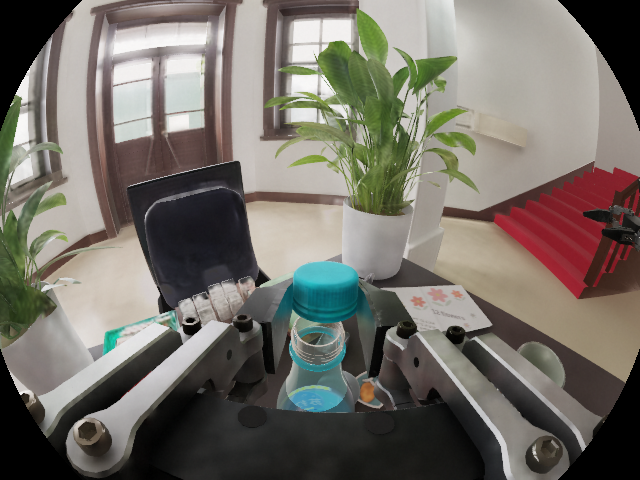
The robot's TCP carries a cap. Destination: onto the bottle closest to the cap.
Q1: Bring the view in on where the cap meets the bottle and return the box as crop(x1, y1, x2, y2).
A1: crop(240, 240, 370, 370)
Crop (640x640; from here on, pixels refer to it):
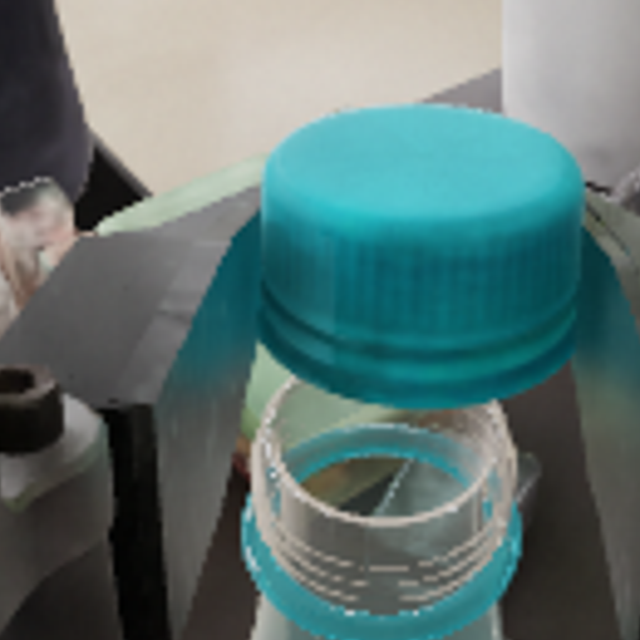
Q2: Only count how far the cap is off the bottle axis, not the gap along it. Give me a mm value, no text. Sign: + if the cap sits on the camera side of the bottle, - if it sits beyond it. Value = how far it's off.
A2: -9
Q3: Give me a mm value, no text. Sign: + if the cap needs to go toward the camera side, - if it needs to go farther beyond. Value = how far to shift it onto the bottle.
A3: 9
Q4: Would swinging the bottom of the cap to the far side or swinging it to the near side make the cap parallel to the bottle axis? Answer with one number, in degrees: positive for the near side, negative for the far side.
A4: -11
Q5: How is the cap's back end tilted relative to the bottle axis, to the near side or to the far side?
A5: far side
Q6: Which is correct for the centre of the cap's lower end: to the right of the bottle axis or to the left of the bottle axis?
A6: right
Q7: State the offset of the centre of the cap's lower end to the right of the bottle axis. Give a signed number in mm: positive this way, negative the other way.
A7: 3
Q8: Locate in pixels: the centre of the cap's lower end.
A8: (418, 316)
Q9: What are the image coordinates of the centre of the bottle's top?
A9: (384, 434)
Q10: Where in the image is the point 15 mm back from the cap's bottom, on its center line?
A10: (423, 178)
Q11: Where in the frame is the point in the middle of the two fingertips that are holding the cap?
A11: (421, 216)
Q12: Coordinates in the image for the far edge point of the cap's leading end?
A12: (419, 240)
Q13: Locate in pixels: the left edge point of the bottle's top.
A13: (258, 427)
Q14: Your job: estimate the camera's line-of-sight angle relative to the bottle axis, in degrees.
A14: 41 degrees
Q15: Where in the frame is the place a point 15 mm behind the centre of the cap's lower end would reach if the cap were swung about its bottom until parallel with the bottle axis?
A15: (424, 194)
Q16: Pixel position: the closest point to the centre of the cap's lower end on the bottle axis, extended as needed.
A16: (385, 379)
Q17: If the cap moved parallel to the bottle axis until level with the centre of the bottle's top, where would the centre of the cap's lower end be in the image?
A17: (415, 371)
